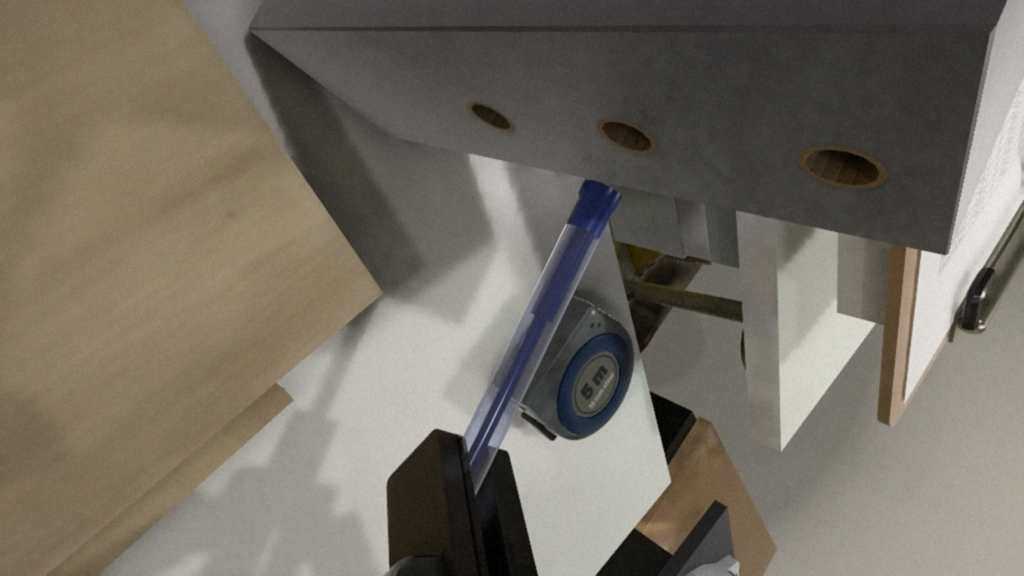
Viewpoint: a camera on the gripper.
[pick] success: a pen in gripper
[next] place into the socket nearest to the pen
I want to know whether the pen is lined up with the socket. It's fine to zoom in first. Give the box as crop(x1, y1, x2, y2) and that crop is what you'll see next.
crop(470, 30, 780, 340)
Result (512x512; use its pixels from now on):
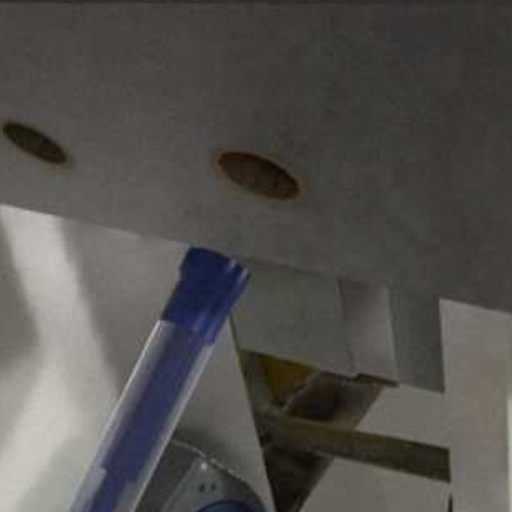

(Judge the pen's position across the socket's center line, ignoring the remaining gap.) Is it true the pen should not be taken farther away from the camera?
Yes

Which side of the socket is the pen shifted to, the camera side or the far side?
The far side, 4.7 mm.

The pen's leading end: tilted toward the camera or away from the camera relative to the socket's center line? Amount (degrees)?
toward, 4.4°

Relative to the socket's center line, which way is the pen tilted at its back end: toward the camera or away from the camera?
away
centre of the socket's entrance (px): [258, 176]
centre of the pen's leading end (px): [220, 262]
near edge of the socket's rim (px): [266, 159]
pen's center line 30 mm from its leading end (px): [117, 475]
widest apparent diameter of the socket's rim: 86 px
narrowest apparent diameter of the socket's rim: 35 px
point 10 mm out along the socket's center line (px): [224, 248]
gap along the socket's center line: 0.0104 m
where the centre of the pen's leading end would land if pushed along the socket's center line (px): [254, 191]
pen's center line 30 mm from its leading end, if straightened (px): [118, 475]
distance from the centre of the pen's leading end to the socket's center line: 0.0048 m
